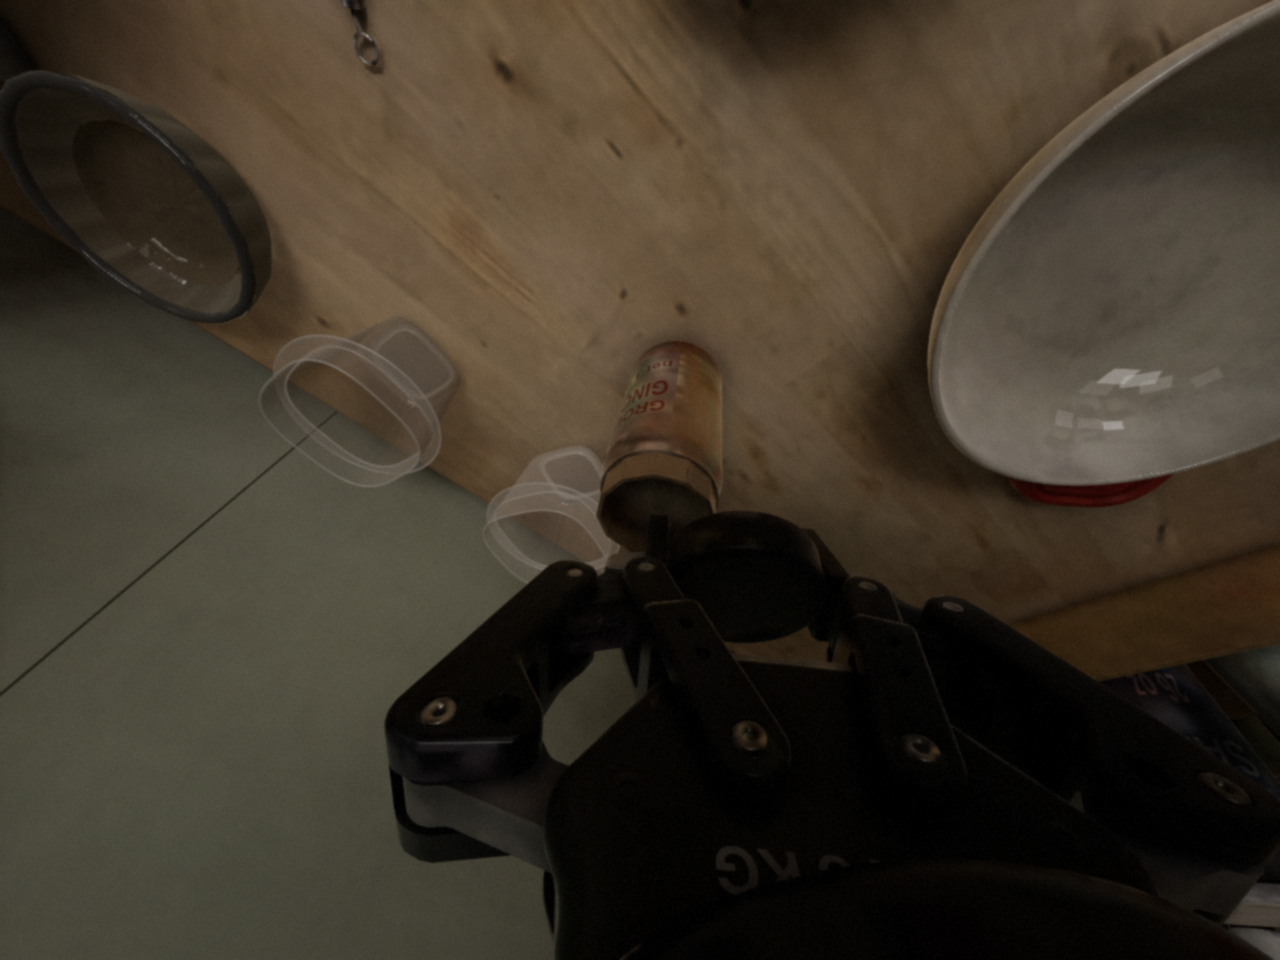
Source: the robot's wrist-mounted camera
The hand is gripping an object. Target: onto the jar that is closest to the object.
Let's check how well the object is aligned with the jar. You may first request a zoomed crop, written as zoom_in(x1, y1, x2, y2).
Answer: zoom_in(530, 400, 1010, 880)
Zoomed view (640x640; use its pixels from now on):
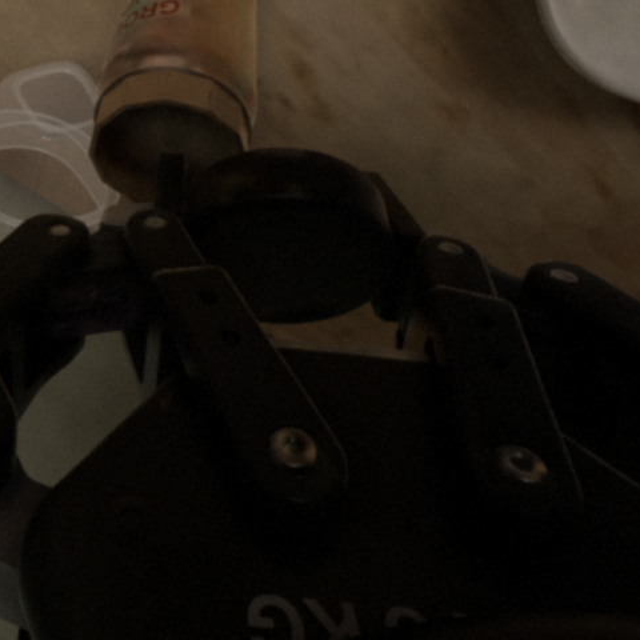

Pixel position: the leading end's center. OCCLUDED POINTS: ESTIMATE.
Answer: (278, 216)

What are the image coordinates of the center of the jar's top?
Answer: (167, 159)

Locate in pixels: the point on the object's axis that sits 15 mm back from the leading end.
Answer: (283, 270)

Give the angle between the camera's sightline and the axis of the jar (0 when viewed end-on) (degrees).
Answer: 47°

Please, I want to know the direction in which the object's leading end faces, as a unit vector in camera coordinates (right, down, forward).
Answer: [0.11, -0.66, 0.75]

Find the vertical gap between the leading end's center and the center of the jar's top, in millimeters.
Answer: 15.9 mm

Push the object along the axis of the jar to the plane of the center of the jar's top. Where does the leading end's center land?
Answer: (276, 167)

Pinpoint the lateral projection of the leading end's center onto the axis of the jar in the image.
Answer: (161, 206)

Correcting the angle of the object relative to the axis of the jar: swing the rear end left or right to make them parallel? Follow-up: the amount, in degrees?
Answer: left, 1°

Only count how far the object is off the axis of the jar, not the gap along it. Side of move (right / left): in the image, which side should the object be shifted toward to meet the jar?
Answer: Left

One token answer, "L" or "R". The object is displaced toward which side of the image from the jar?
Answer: R
